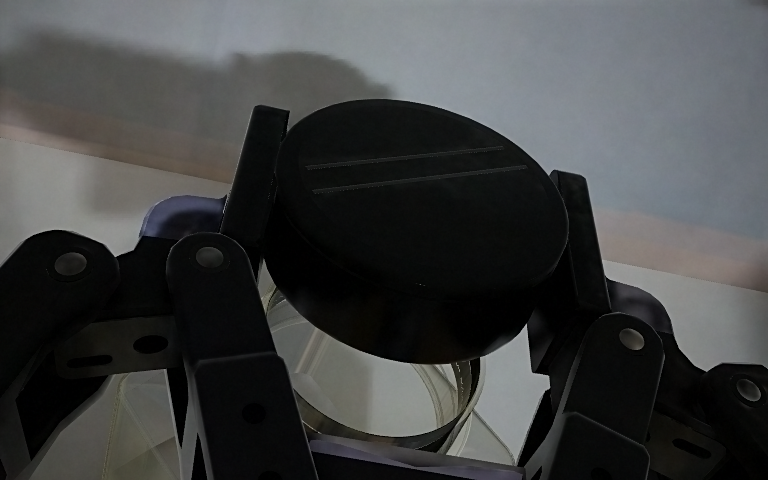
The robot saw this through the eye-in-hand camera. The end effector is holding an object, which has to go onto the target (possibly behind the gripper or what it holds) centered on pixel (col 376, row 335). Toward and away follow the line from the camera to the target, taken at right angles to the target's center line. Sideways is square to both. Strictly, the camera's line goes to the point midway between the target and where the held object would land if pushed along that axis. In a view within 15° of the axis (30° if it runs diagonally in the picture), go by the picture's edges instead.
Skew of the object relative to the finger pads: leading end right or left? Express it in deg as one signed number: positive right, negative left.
0

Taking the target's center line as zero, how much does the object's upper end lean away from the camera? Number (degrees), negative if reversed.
2

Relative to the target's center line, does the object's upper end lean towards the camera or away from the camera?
Away

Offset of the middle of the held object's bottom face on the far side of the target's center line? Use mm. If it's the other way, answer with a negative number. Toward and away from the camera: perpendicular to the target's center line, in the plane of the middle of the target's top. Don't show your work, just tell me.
6.4

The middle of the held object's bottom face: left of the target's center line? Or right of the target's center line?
Left

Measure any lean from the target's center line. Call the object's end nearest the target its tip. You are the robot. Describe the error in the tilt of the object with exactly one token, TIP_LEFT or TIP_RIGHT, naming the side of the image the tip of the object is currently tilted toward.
TIP_RIGHT

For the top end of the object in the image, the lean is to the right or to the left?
left

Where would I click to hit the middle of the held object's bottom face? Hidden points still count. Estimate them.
(401, 256)

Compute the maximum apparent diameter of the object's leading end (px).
281

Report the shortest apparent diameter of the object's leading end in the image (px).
184

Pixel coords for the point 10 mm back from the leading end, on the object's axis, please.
(413, 218)

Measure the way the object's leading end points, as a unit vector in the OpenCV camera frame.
[-0.23, 0.74, 0.64]

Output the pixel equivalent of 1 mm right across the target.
4.9

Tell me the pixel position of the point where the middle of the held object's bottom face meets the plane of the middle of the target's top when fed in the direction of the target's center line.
(374, 307)
